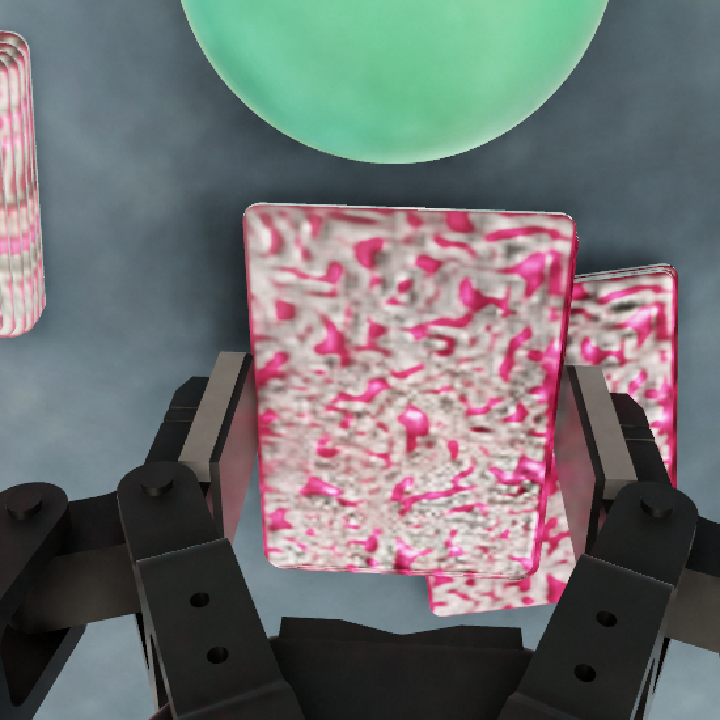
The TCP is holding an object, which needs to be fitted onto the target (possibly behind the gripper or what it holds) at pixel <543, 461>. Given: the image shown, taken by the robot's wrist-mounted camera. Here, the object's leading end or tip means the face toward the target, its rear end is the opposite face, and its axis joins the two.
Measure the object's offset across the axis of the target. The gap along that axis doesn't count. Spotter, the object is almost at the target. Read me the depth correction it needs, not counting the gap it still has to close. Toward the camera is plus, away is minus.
-27 mm
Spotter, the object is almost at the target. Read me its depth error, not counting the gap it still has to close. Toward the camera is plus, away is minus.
+27 mm
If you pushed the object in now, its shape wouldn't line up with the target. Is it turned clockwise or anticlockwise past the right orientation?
It's turned clockwise past it.
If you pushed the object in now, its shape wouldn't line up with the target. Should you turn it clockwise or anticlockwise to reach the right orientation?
Turn it anticlockwise.
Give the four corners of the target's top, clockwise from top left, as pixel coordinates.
[389, 304], [678, 268], [671, 592], [431, 620]
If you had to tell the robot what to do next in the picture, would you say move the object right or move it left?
I'd say move it right.
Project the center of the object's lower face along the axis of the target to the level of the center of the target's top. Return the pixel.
[406, 385]
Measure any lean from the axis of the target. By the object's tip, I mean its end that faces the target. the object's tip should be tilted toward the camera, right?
no
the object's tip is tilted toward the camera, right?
yes
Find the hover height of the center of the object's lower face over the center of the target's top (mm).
11 mm
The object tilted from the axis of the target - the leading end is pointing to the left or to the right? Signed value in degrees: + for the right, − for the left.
+5
